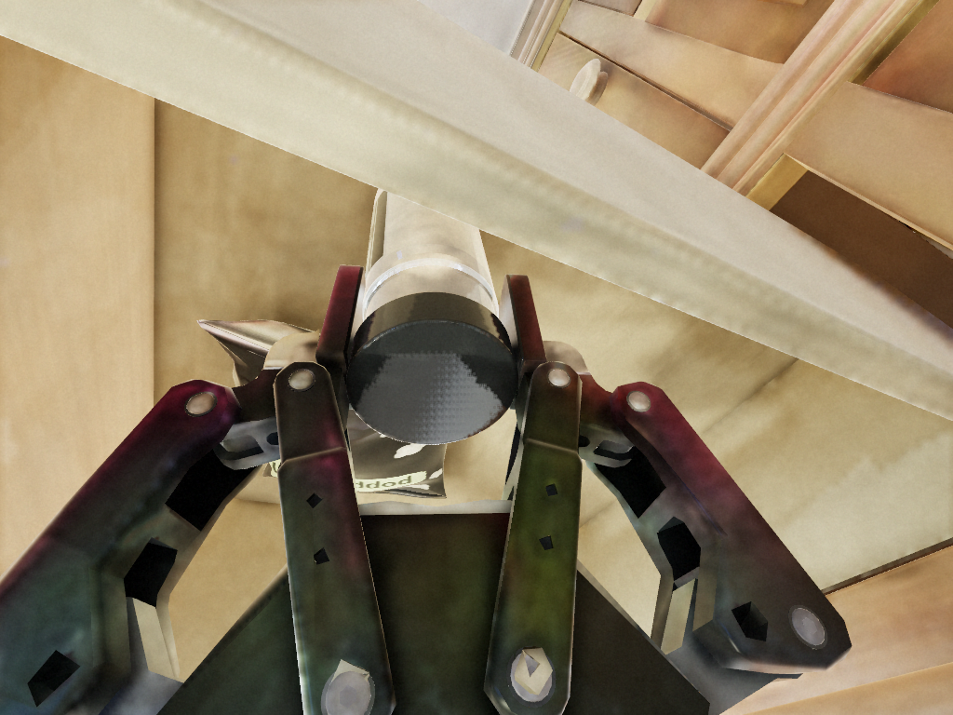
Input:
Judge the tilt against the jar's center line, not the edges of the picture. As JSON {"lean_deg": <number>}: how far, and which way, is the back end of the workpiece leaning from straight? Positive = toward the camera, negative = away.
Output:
{"lean_deg": 4}
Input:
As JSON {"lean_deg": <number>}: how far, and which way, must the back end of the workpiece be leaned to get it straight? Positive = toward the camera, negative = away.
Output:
{"lean_deg": -4}
